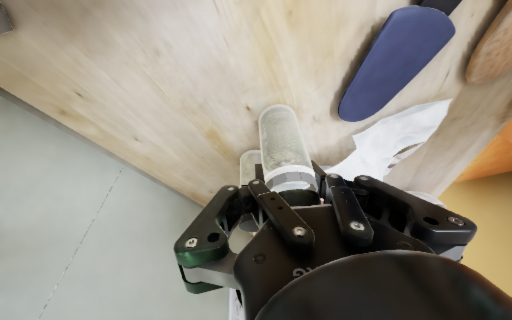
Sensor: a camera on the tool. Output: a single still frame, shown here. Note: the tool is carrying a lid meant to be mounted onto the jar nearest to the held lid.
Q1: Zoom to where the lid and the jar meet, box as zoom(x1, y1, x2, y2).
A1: zoom(230, 140, 330, 240)
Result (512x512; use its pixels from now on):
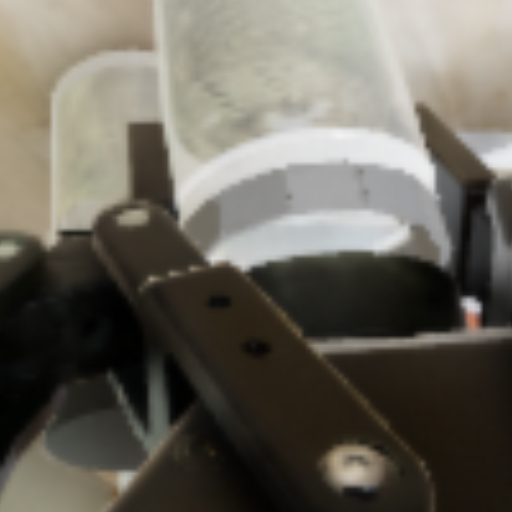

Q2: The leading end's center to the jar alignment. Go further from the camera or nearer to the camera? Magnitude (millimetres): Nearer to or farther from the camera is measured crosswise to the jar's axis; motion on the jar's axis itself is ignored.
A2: Nearer, 8 mm

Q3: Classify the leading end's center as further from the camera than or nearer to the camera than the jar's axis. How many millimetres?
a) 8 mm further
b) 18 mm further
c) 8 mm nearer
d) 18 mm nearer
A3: a

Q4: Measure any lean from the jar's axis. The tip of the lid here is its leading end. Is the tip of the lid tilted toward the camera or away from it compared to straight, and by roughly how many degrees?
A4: Toward the camera, 3°

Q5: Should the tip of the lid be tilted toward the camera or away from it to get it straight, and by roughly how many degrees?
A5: Away from the camera, 3°

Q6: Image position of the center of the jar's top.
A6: (315, 277)

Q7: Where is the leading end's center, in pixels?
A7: (308, 316)

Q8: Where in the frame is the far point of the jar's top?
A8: (325, 331)

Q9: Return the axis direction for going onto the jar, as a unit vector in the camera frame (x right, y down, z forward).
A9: [-0.06, -0.77, 0.64]

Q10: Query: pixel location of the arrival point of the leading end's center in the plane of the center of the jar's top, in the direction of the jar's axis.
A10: (305, 300)

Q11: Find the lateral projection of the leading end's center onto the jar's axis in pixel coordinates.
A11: (318, 294)
